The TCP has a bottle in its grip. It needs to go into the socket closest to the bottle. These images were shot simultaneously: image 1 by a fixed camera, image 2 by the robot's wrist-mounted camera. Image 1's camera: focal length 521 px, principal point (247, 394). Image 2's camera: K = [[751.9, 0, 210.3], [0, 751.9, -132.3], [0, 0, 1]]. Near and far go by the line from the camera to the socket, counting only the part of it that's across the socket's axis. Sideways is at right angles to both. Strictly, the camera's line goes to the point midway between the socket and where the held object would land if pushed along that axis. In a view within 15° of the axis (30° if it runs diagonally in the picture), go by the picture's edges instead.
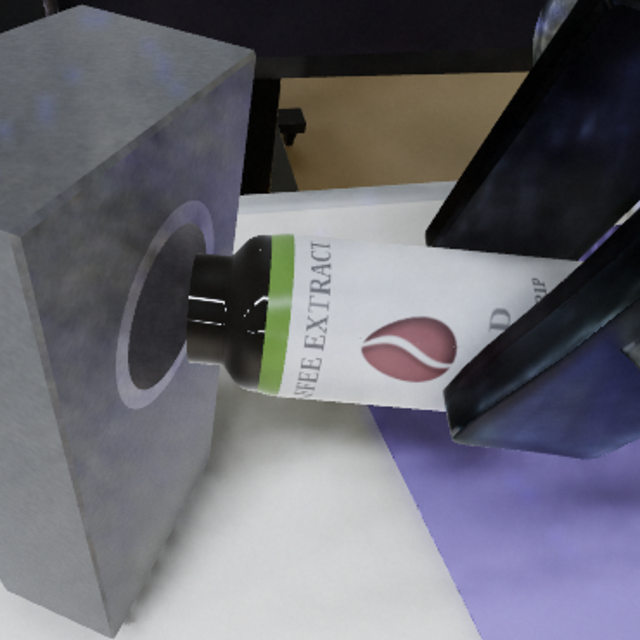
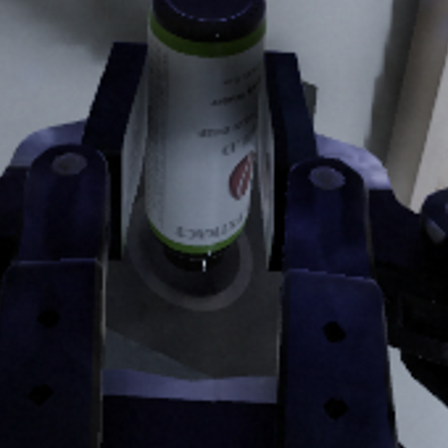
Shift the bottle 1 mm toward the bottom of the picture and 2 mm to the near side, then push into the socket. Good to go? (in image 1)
Not yet. That move goes the wrong way. Swing the bottle's rear end 14° toward the bottom of the picture and 11° to the near side, pivoting on its leading end. Shift the bottle 1 mm toward the bottom of the picture and 2 mm to the far side. Then guide it straight in.
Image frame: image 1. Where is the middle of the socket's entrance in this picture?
(171, 309)
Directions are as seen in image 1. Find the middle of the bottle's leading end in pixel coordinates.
(193, 308)
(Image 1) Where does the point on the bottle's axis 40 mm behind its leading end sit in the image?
(460, 332)
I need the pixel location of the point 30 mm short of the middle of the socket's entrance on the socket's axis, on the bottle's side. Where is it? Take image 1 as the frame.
(359, 375)
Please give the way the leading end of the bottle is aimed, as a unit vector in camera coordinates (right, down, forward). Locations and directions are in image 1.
[-1.00, -0.09, -0.02]
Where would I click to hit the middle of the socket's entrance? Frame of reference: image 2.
(189, 243)
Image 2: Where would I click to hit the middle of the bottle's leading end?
(194, 241)
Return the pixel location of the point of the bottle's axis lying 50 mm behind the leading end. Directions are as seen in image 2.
(204, 74)
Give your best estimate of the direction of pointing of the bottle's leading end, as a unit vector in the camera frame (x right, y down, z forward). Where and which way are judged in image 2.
[-0.05, 0.90, 0.42]
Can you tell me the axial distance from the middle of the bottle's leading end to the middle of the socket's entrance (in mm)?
4 mm
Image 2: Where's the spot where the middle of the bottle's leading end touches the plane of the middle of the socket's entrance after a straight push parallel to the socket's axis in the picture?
(189, 251)
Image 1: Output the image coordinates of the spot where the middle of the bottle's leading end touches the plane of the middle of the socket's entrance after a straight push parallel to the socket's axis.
(170, 300)
